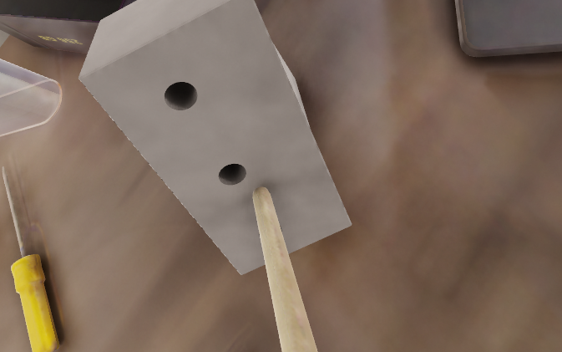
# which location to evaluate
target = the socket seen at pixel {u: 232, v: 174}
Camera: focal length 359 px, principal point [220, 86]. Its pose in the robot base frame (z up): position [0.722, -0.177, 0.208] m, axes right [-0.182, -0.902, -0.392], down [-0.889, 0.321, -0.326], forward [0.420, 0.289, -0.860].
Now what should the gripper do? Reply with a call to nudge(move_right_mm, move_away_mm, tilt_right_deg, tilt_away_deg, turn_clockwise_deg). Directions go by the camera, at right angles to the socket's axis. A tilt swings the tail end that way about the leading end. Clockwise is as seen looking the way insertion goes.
nudge(-6.6, -9.3, 4, 1, 0)
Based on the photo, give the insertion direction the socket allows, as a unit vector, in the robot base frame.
[0.82, 0.24, -0.51]
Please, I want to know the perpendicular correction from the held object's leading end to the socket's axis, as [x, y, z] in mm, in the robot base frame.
[4.6, 4.5, 9.4]
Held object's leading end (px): [260, 190]
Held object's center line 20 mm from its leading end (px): [274, 247]
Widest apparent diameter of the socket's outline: 28 px
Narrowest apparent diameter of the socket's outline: 21 px
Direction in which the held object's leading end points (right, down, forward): [-0.09, -0.50, 0.86]
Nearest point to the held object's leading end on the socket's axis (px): [232, 175]
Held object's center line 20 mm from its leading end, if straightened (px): [279, 246]
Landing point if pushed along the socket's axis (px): [259, 189]
